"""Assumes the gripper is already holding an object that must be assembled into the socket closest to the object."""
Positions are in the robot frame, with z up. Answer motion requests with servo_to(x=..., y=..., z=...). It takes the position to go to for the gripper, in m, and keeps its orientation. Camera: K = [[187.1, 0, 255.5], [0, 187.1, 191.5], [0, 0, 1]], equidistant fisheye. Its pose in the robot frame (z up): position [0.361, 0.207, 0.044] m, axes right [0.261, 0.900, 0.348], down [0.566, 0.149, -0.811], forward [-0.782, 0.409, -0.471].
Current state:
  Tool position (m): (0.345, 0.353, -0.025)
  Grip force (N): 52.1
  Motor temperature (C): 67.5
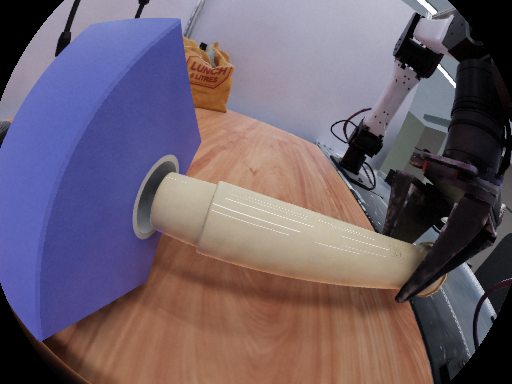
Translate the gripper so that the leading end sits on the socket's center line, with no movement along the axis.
servo_to(x=0.345, y=0.353, z=-0.025)
